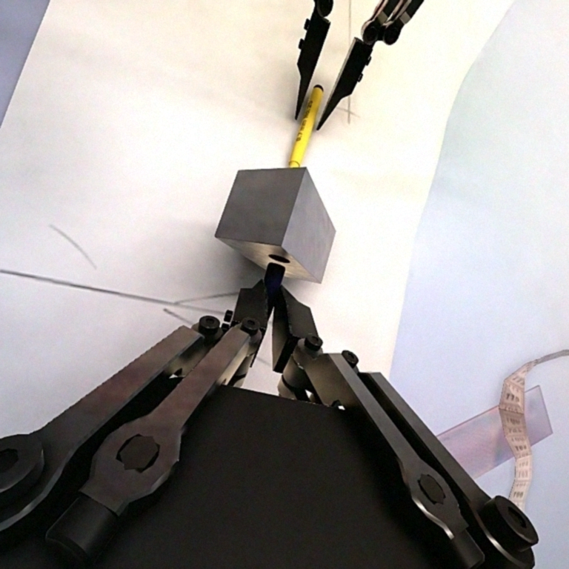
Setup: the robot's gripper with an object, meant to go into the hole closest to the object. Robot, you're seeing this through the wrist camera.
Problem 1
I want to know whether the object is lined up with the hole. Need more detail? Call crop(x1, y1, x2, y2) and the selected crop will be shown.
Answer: crop(210, 220, 310, 320)
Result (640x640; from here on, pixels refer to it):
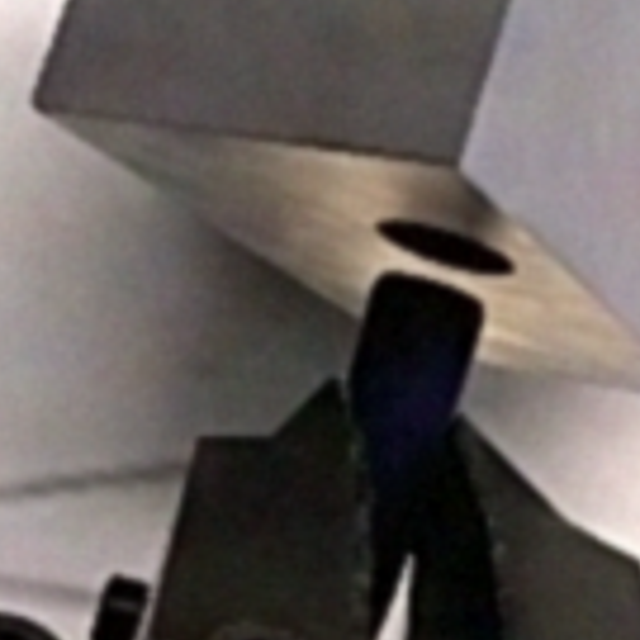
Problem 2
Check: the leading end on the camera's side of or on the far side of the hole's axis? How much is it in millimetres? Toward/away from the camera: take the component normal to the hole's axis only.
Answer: far side, 8 mm
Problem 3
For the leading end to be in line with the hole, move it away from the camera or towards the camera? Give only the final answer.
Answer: towards
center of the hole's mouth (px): (445, 248)
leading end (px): (432, 290)
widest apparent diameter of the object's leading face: 118 px
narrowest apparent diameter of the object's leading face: 24 px
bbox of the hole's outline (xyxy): [375, 219, 515, 275]
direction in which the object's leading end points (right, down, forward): [0.28, -0.95, 0.13]
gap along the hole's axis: 2 mm
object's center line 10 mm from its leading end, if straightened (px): (400, 390)
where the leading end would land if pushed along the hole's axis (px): (439, 267)
